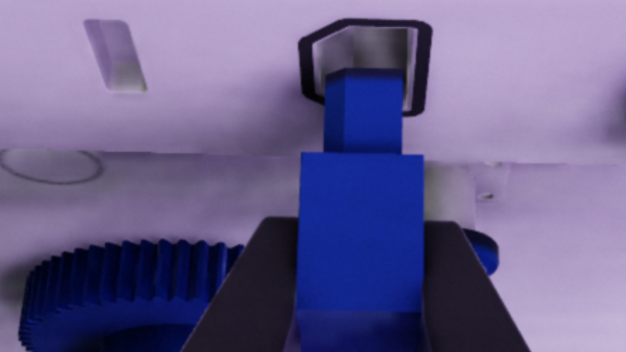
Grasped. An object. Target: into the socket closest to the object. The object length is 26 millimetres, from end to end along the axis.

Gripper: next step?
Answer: Tilt the object's rear end 4.7° toward the viewer, pivoting on its leading end. Then guide it straight in.

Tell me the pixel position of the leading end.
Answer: (363,98)

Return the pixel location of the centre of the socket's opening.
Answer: (364,70)

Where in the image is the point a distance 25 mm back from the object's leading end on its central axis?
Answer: (358,324)

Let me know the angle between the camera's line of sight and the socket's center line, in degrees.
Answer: 61.9°

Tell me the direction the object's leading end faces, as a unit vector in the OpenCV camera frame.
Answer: [0.02, -0.92, 0.38]

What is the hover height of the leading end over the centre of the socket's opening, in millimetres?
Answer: 3.4 mm

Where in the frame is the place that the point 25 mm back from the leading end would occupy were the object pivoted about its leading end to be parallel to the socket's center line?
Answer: (356,319)

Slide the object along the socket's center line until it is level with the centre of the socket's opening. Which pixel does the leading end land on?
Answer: (364,71)
